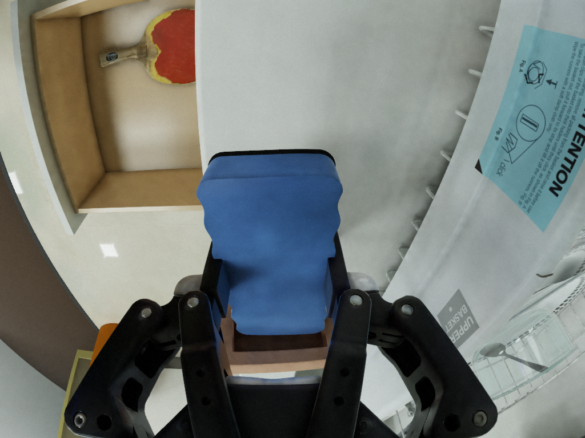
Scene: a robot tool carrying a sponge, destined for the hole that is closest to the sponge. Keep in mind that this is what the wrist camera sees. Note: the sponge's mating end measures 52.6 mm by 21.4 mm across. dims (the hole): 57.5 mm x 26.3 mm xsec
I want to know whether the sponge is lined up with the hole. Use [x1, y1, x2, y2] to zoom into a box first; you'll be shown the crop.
[150, 90, 480, 420]
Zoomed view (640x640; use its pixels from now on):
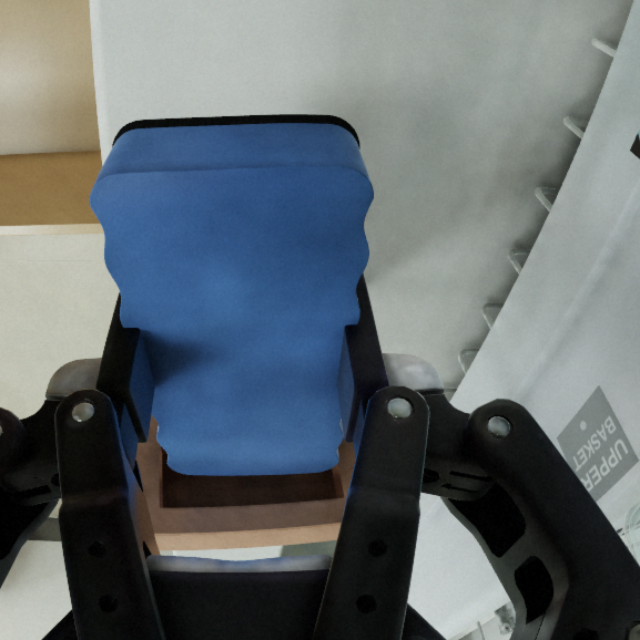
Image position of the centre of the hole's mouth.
(249, 468)
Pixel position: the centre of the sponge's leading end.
(254, 447)
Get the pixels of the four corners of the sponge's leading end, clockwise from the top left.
(186, 421), (323, 417), (329, 472), (181, 476)
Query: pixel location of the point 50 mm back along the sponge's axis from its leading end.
(246, 344)
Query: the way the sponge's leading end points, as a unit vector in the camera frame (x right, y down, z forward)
[0.01, 0.79, 0.61]
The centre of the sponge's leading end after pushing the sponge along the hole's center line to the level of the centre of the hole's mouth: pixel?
(254, 450)
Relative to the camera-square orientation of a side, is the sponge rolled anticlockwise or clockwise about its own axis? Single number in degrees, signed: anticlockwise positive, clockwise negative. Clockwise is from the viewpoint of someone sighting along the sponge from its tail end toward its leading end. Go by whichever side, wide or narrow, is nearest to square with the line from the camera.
-3.7
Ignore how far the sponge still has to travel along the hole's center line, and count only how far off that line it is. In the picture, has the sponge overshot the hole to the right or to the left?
It has overshot to the right.
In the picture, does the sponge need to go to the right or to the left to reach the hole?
It needs to go to the left.
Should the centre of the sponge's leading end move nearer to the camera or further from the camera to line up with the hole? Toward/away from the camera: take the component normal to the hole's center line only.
nearer
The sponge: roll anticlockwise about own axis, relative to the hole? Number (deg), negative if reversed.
-4.7
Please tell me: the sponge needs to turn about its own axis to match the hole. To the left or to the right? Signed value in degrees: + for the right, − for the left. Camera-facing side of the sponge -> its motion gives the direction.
4.7
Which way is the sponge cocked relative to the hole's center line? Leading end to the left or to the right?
right
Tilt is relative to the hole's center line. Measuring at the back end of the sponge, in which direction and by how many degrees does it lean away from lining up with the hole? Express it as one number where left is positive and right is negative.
+4.5°
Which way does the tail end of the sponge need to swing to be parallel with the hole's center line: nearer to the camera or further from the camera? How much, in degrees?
further, 0.4°
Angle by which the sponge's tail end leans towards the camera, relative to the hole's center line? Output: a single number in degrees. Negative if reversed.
0.4
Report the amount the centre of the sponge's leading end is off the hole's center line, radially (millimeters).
7.1 mm
